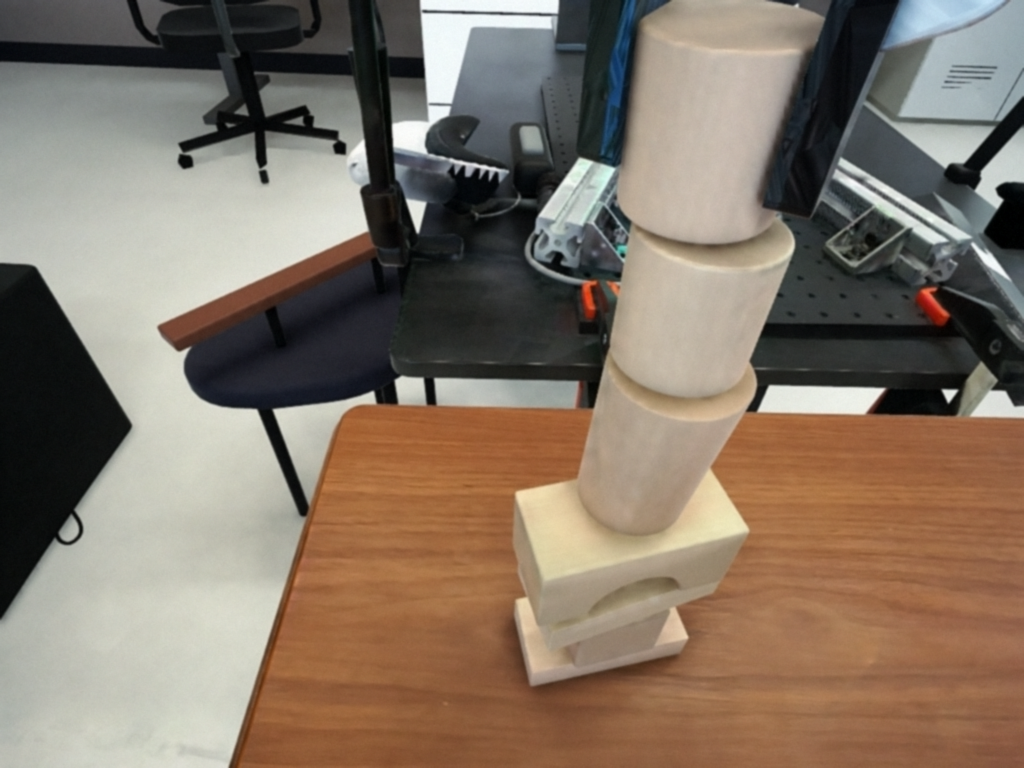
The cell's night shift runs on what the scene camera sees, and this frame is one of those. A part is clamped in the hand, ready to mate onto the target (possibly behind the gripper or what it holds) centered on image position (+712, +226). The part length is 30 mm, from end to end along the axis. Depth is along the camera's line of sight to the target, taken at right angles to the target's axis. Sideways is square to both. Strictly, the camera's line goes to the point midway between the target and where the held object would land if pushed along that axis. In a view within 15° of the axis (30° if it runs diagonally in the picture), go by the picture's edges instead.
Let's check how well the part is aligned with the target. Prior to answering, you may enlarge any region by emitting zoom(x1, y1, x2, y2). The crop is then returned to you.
zoom(500, 0, 940, 440)
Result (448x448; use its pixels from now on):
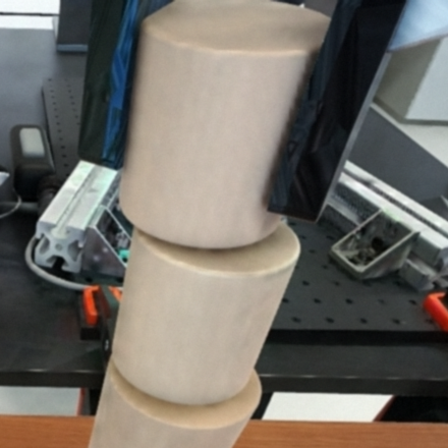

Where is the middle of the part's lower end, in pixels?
[197, 206]

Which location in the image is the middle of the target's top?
[216, 230]

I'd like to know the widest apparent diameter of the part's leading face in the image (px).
163 px

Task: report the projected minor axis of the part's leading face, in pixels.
78 px

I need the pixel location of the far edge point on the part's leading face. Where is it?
[207, 172]

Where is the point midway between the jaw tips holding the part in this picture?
[205, 173]

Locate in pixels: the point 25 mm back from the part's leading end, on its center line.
[233, 56]

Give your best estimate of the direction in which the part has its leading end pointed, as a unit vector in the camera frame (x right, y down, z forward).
[0.01, 0.69, 0.72]

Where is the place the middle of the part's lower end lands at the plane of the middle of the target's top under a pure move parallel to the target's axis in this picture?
[195, 214]

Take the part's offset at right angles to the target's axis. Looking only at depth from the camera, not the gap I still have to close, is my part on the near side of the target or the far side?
It's on the far side.

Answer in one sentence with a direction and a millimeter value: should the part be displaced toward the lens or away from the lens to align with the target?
It should be displaced 5 mm toward the lens.

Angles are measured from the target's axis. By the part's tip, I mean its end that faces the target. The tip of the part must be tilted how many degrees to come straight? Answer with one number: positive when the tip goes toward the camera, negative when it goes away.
+3°

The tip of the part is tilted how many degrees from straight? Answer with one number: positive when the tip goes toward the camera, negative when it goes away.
-3°

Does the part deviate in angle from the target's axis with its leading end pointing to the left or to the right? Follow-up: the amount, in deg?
Right, 1°

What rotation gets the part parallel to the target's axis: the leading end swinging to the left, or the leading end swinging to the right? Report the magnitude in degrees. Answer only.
Left, 1°

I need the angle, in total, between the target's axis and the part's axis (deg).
3°
